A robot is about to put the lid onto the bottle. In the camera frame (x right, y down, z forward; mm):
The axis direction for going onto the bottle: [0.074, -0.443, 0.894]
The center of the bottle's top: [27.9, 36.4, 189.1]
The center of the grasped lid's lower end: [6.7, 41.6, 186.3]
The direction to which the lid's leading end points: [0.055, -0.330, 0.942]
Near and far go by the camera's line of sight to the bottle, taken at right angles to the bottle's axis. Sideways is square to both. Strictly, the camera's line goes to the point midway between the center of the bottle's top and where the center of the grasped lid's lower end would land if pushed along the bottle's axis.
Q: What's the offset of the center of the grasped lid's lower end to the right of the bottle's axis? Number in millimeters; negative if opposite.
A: -20.9

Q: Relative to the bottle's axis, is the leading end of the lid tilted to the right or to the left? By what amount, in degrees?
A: left, 1°

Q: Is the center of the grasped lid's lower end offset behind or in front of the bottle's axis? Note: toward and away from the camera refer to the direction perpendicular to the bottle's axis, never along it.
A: behind

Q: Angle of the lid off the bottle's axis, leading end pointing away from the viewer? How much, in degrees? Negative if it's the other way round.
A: 7
